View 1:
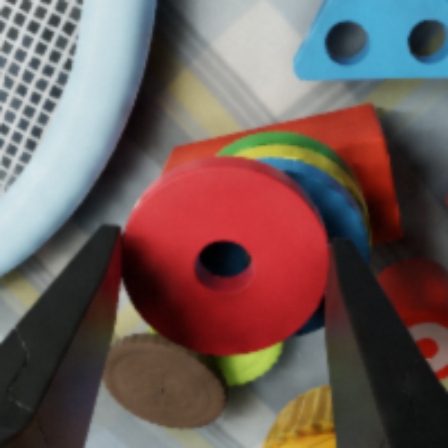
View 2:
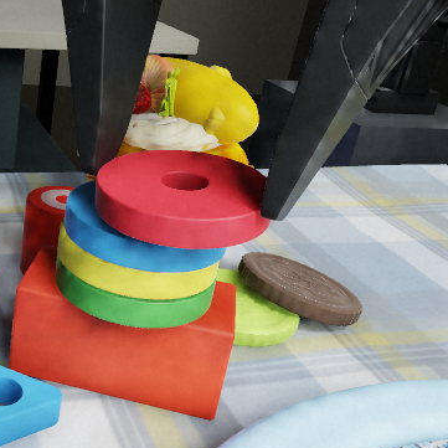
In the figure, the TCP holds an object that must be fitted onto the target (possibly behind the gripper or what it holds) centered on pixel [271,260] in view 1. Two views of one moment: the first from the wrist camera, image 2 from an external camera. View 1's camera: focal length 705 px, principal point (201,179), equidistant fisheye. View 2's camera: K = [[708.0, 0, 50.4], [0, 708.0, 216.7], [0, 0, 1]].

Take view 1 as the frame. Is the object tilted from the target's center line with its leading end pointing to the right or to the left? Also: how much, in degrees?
Left, 3°
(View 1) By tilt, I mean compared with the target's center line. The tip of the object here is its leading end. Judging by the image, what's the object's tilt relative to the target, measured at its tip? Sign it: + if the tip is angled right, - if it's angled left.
-3°
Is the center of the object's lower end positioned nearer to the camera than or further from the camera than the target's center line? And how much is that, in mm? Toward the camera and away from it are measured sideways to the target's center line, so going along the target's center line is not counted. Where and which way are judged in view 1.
Nearer, 3.1 mm
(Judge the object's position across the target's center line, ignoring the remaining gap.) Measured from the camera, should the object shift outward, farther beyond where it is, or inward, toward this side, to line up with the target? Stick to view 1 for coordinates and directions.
Outward
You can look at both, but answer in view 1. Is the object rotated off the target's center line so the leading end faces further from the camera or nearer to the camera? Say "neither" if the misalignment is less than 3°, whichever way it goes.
Further
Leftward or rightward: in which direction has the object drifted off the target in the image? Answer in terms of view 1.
Leftward
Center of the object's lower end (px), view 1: (225,251)
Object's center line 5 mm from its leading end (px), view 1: (224,261)
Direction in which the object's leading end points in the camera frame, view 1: [0.07, -0.33, 0.94]
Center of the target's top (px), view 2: (148,207)
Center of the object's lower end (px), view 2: (181,208)
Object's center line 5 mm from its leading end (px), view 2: (183,190)
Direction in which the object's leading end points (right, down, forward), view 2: [-0.02, 0.90, 0.44]
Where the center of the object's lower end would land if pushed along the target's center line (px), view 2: (178,222)
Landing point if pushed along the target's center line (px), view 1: (227,243)
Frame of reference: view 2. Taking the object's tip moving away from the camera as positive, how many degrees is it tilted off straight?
3°
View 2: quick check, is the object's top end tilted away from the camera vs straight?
no
